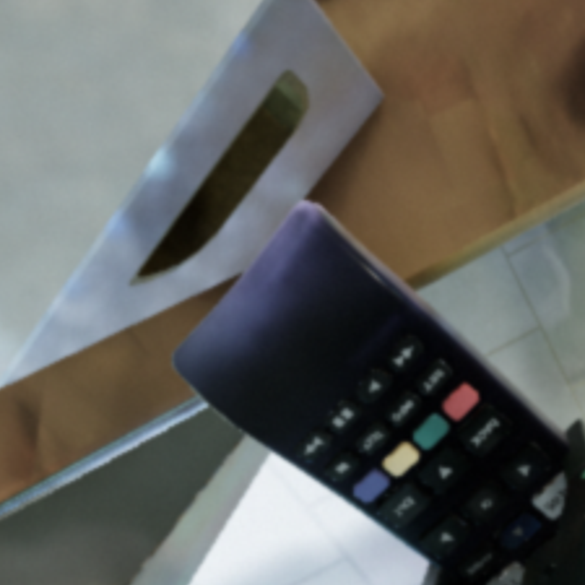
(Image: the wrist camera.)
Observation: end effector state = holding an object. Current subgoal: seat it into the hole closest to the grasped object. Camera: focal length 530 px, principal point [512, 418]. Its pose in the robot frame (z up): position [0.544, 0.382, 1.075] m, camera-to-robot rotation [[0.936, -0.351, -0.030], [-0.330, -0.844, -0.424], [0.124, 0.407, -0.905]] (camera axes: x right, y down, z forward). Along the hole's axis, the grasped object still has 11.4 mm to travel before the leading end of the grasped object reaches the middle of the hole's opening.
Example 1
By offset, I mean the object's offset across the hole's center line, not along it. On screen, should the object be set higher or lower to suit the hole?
higher

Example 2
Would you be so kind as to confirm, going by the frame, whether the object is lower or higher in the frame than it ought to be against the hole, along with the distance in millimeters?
Lower, 12.5 mm

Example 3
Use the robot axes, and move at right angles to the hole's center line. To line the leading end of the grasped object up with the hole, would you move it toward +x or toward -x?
+x

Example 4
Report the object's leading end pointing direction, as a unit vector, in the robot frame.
[-0.41, 0.91, 0.00]

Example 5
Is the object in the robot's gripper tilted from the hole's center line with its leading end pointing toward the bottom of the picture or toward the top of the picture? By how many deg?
2° up

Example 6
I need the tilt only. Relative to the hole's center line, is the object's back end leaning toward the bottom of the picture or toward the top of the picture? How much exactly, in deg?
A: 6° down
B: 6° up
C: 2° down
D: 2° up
C

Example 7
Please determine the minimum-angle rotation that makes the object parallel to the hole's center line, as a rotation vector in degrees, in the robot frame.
[0, 0, 2]

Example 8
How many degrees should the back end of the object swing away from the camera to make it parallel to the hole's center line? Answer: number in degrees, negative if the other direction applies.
-1

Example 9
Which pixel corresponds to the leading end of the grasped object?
[240, 274]

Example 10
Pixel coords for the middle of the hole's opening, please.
[230, 184]

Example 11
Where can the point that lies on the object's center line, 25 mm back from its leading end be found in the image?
[340, 358]

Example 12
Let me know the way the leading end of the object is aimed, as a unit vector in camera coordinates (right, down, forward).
[-0.68, -0.63, -0.38]

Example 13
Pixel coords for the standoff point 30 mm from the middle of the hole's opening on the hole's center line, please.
[356, 291]

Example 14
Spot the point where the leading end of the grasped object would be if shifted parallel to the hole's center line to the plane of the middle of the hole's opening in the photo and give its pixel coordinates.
[186, 232]
